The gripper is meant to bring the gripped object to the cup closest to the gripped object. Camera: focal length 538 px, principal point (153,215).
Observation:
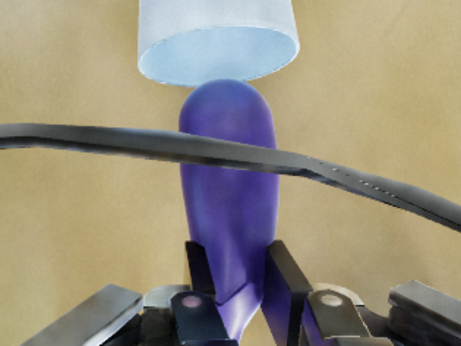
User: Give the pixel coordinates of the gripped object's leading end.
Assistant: (221,79)
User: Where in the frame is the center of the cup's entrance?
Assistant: (217,60)
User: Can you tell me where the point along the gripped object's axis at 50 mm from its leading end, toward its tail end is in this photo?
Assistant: (231,234)
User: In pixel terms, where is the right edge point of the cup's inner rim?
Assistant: (296,51)
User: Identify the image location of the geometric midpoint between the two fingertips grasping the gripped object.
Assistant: (230,262)
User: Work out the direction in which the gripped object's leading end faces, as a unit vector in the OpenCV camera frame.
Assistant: [-0.07, -1.00, 0.03]
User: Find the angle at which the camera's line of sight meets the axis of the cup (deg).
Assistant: 69 degrees
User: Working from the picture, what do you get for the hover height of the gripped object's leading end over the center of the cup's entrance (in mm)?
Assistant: 2.6 mm
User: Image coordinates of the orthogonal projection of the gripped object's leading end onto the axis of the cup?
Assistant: (218,68)
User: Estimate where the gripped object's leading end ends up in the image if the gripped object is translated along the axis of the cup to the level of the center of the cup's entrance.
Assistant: (220,71)
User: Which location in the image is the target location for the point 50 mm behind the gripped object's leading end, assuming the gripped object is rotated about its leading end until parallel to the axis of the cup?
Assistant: (233,234)
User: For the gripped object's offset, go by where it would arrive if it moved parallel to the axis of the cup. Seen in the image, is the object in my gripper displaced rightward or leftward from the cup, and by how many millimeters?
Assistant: Rightward, 0.7 mm
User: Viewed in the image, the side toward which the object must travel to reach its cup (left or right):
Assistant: Left
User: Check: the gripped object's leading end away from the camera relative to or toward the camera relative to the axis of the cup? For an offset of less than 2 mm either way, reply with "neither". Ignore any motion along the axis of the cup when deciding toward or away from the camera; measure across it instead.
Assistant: Away
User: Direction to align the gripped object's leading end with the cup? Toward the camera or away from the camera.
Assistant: Toward
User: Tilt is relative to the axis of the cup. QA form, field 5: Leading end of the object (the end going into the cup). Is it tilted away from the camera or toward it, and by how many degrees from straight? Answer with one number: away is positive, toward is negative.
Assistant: -3°
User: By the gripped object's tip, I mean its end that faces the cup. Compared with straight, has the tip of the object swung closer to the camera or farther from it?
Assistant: closer
